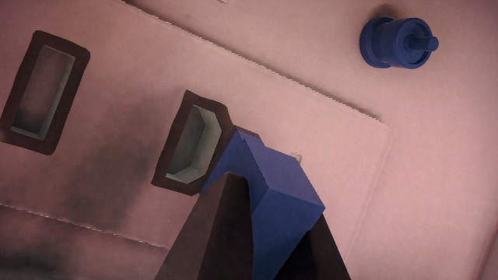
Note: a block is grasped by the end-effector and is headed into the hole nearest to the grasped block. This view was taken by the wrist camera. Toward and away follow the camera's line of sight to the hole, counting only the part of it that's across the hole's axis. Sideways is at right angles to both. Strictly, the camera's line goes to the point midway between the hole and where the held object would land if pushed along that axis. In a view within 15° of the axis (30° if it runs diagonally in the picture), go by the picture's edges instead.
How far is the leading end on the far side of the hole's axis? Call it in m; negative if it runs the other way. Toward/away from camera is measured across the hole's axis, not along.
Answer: 0.0006
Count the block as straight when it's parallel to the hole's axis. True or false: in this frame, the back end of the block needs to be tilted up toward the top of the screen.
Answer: True
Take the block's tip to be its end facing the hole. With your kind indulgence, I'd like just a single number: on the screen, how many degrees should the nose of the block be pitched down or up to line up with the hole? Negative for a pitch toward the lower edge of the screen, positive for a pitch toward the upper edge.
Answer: -23°
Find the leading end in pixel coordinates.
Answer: (231, 162)
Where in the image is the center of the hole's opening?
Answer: (197, 147)
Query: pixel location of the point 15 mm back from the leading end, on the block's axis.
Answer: (249, 204)
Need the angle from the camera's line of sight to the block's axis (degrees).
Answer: 35°
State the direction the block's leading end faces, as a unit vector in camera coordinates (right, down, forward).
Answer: [-0.26, -0.50, 0.83]
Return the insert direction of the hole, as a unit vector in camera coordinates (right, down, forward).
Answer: [-0.44, -0.15, 0.89]
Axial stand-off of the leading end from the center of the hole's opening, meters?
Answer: 0.0188 m
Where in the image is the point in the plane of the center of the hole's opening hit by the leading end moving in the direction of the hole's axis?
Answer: (199, 147)
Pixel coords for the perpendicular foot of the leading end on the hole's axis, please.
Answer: (229, 161)
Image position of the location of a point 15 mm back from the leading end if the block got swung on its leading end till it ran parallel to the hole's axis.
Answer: (263, 177)
